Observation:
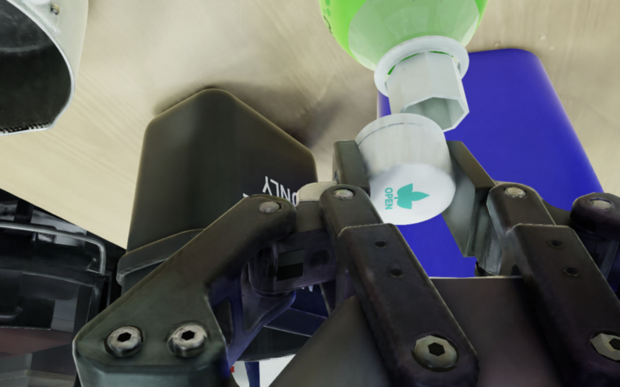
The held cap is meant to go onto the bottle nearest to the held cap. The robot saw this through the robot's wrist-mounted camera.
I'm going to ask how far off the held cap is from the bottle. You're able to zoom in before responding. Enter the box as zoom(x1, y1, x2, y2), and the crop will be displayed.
zoom(260, 20, 500, 260)
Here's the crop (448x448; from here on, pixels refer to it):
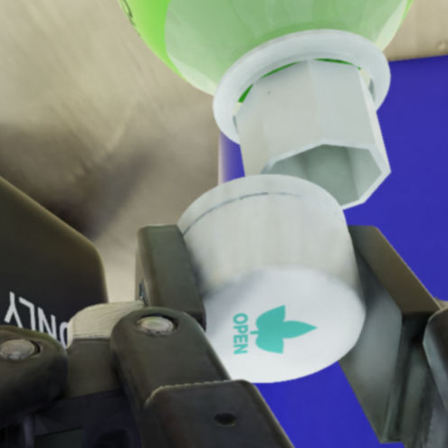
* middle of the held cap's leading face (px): (258, 238)
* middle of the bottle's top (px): (318, 181)
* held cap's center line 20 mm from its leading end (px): (272, 327)
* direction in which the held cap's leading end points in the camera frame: [0.00, -0.78, 0.63]
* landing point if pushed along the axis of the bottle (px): (250, 193)
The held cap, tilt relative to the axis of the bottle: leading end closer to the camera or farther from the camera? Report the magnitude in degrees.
farther, 13°
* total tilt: 13°
